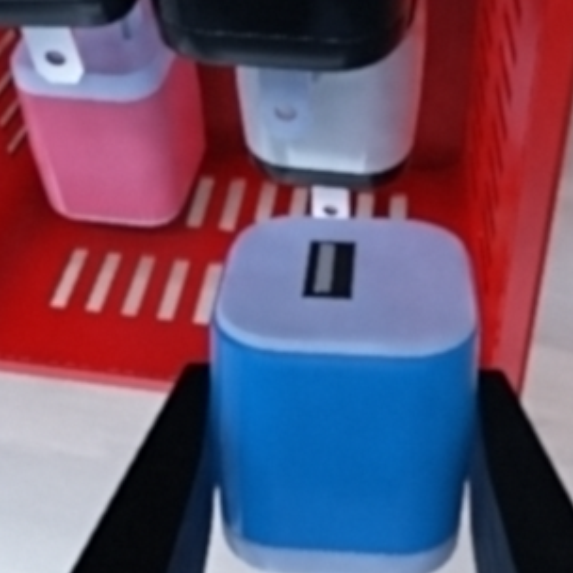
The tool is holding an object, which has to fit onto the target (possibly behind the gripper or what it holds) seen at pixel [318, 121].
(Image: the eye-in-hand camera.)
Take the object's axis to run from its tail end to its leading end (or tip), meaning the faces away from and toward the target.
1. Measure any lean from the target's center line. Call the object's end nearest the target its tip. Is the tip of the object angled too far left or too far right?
Too far left
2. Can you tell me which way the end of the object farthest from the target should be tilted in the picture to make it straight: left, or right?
Left
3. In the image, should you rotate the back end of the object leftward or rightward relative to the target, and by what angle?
Leftward, 3°
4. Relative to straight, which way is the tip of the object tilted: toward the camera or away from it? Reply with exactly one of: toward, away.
away
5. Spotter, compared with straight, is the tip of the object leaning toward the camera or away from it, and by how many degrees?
Away from the camera, 18°
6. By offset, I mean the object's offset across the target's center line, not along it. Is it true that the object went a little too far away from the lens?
Yes
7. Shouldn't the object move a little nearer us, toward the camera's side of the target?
Yes
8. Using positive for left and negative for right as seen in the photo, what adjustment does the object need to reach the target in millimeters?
+10.9 mm
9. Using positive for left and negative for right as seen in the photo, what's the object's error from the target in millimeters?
-10.9 mm
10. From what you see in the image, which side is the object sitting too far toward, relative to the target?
The right
